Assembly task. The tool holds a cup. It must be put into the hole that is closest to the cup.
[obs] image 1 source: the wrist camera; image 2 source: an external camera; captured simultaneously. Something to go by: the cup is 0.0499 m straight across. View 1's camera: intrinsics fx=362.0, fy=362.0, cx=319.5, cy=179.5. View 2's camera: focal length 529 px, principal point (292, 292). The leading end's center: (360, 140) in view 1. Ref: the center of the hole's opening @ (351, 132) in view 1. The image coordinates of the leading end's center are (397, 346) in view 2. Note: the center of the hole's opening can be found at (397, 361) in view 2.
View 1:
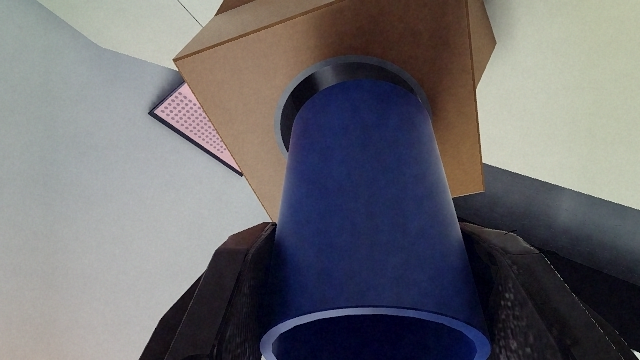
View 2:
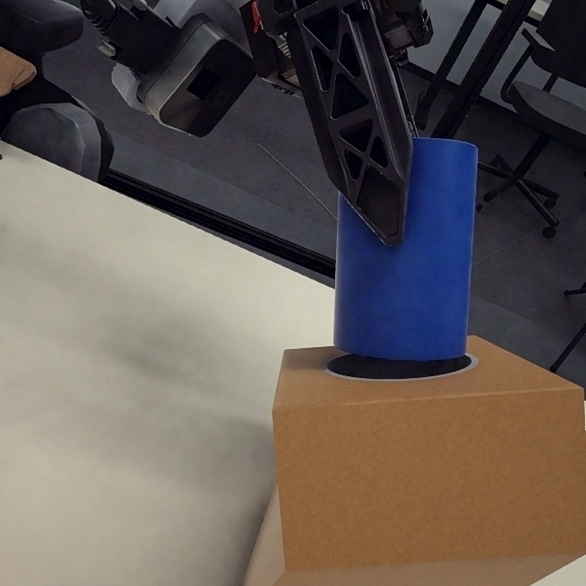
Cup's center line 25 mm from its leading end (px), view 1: (363, 191)
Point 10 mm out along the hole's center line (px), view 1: (351, 147)
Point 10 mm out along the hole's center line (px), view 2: (395, 335)
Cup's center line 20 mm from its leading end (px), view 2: (400, 295)
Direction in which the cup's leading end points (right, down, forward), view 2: [-0.03, 1.00, 0.09]
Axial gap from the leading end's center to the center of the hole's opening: 5.1 mm
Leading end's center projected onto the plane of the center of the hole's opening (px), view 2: (398, 359)
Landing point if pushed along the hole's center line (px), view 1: (360, 132)
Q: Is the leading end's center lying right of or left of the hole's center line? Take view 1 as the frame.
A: Right
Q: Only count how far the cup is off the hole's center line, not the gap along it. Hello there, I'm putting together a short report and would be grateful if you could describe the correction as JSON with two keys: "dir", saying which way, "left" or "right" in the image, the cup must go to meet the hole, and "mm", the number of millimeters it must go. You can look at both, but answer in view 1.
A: {"dir": "left", "mm": 3.2}
